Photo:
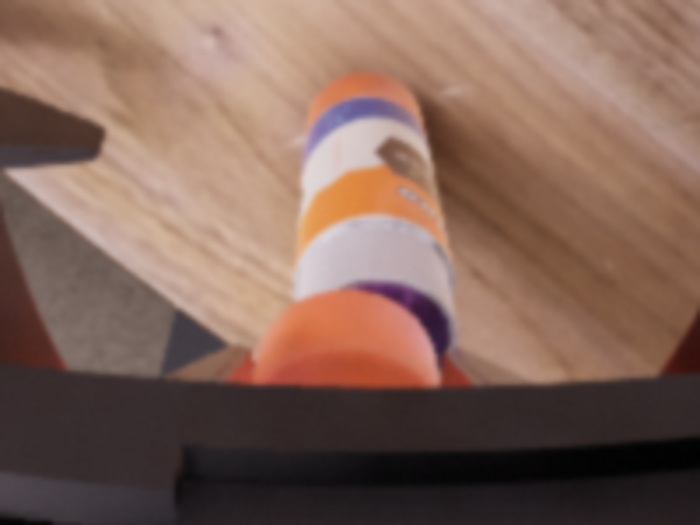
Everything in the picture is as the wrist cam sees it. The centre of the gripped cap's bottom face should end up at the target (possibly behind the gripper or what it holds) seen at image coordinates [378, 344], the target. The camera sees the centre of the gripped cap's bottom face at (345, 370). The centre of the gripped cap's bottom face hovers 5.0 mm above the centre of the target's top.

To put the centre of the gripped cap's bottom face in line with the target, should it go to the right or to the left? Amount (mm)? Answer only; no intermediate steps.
5.1 mm right
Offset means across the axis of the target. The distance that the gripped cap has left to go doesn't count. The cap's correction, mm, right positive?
5.1 mm
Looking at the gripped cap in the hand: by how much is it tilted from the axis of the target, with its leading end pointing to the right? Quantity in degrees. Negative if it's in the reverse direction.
0
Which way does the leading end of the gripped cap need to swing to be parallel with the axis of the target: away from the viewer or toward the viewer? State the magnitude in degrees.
10° toward
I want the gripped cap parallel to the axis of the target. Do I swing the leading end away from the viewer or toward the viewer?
toward
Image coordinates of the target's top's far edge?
(380, 407)
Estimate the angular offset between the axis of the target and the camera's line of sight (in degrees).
32
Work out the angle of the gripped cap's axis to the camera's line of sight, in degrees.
23
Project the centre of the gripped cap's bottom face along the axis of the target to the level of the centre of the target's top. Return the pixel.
(345, 353)
